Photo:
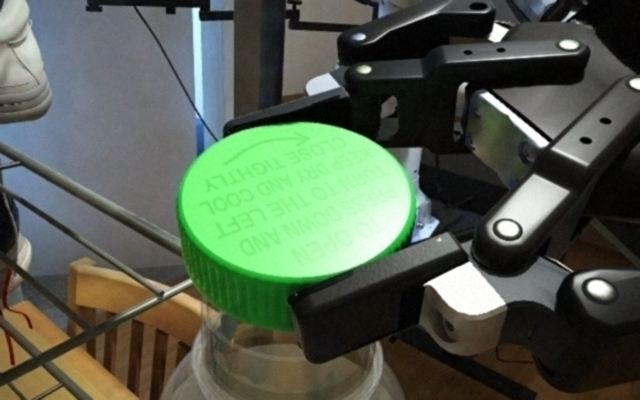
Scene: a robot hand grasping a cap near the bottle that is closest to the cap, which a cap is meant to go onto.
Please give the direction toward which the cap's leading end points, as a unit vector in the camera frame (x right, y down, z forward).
[-0.04, 0.73, 0.69]

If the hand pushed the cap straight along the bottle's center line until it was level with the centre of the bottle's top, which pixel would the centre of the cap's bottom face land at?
(293, 298)

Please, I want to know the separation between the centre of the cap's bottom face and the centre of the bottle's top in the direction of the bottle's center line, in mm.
20 mm

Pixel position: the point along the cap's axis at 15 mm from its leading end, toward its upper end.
(297, 192)

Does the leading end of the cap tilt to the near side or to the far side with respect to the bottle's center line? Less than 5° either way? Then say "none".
far side

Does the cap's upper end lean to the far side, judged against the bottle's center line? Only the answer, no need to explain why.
no

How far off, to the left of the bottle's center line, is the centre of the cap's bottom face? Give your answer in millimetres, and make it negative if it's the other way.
0

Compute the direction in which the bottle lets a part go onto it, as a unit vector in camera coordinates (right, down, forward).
[-0.07, 0.92, 0.39]

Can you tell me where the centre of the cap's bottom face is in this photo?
(297, 234)

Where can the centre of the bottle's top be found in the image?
(291, 299)
